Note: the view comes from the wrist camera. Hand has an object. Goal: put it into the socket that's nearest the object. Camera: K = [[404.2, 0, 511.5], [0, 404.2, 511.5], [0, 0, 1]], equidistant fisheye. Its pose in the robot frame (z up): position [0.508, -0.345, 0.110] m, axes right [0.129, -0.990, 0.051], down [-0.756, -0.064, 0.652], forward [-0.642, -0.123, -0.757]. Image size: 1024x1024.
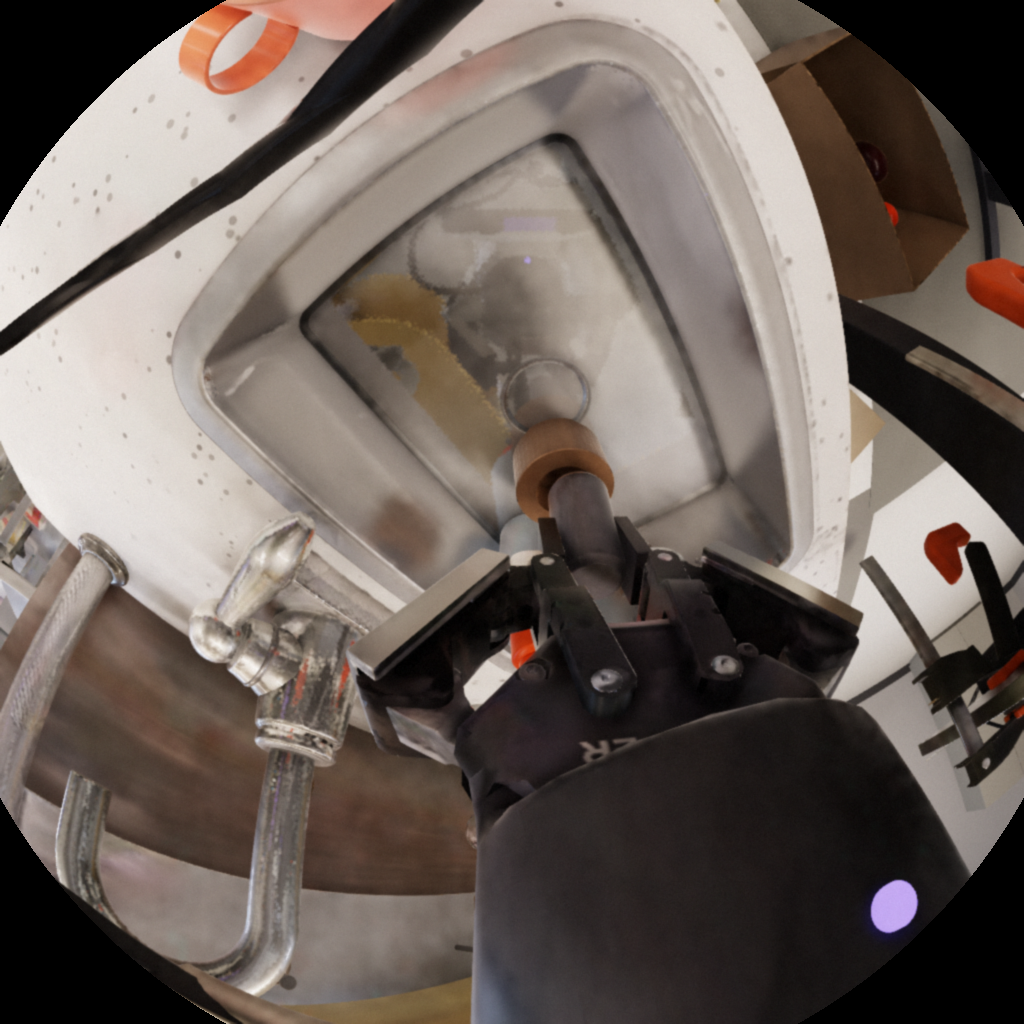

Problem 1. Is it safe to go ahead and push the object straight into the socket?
Not yet. Tilt the object's tail end 4° to the right, pivoting on its leading end. Move the object 0.0050 m to the left. Then guide it straight in.
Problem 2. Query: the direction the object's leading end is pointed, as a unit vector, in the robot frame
[0.03, -0.06, -1.00]
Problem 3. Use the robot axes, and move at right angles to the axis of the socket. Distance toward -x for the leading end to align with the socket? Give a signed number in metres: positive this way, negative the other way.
0.0019
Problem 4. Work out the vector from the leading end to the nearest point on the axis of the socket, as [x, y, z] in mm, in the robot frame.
[-1.9, 4.7, 0.0]
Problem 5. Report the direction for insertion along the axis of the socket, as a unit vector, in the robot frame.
[0.00, 0.00, -1.00]
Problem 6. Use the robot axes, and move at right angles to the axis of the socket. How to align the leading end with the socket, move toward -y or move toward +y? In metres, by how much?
+y, 0.0047 m
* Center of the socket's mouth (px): (566, 491)
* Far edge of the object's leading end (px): (581, 510)
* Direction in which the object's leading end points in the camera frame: [0.01, -0.67, 0.74]
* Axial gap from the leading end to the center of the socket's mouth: 0.0019 m
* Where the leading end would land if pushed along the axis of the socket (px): (576, 489)
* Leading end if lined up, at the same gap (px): (566, 493)
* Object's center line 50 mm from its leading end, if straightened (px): (599, 572)
